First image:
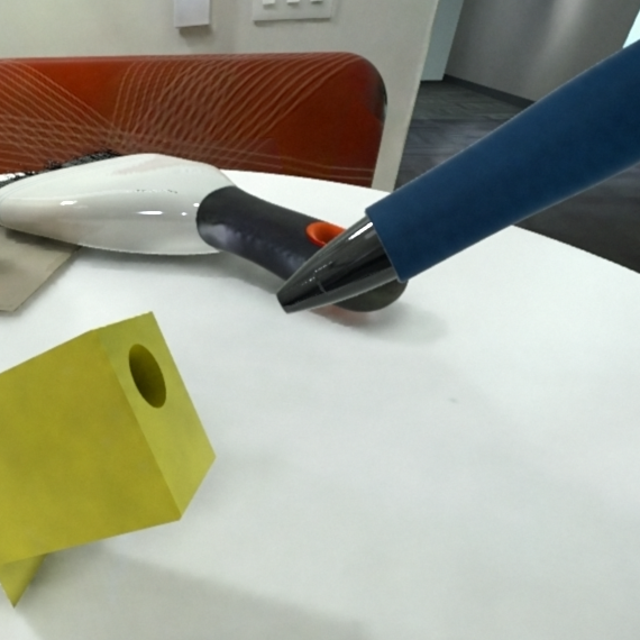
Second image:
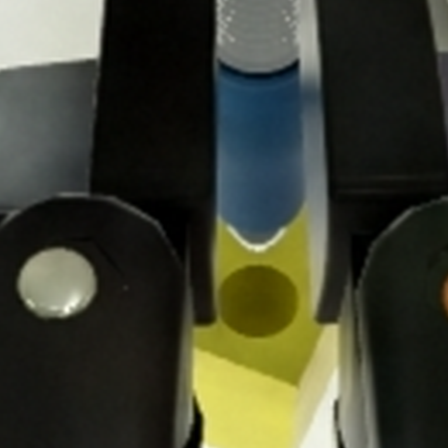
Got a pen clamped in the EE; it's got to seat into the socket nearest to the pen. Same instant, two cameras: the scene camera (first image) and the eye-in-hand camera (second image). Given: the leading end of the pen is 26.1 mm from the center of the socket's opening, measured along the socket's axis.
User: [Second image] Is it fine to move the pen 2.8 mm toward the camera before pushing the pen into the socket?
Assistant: Not yet. That move goes the wrong way. Tilt the pen's tail end 7° away from the camera, pivoting on its leading end. Move the pen 2.8 mm away from the camera. Then push it straight in.
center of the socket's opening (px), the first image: [148, 375]
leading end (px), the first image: [281, 303]
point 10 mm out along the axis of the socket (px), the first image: [197, 356]
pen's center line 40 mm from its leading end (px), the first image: [596, 127]
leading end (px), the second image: [257, 236]
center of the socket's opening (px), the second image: [257, 300]
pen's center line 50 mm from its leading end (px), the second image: [260, 48]
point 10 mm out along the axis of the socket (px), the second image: [258, 271]
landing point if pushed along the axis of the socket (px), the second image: [255, 318]
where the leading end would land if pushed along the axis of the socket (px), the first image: [140, 362]
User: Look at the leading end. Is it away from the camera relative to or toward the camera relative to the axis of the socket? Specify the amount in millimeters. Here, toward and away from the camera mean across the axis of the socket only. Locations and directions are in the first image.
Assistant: toward, 1.0 mm
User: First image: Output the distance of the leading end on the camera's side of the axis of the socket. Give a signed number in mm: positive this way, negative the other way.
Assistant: 1.0
